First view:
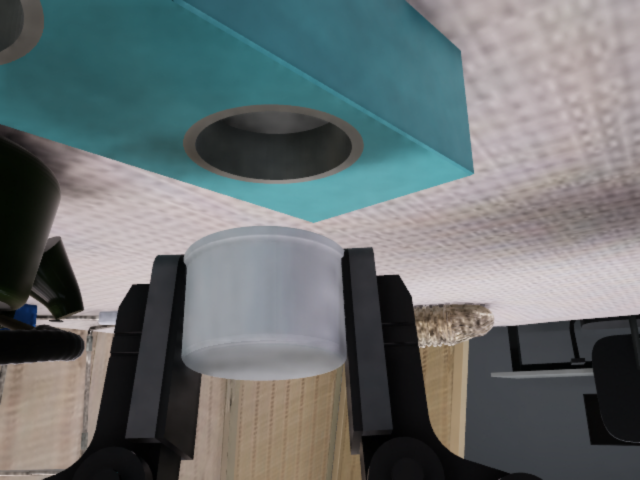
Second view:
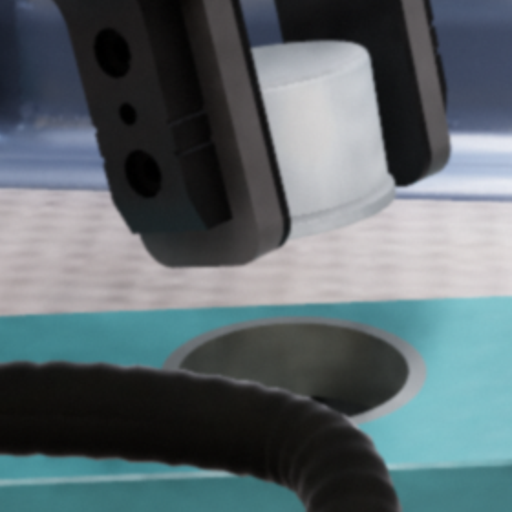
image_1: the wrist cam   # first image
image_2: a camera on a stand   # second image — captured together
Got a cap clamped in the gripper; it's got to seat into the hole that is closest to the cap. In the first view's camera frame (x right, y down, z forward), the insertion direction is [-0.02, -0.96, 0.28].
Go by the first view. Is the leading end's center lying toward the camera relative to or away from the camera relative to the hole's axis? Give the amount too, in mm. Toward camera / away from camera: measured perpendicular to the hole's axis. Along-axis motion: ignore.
0 mm

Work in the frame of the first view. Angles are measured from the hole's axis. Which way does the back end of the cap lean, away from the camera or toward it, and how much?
Toward the camera, 9.9 degrees.

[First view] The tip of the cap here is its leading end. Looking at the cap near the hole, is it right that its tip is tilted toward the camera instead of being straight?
No
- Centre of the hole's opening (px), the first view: [274, 150]
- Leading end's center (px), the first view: [266, 262]
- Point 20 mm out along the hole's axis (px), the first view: [274, 235]
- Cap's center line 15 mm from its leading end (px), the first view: [266, 331]
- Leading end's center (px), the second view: [278, 211]
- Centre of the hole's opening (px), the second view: [292, 371]
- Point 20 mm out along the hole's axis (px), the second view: [289, 247]
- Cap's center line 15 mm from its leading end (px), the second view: [262, 109]
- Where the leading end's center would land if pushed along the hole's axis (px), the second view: [283, 373]
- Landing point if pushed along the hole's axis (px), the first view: [267, 149]

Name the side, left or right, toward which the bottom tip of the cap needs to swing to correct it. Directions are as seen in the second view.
left

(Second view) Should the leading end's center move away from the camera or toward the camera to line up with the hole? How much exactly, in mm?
1 mm away

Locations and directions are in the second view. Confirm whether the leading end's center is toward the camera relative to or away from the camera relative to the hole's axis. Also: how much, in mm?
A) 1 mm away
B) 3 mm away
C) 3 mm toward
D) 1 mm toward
D
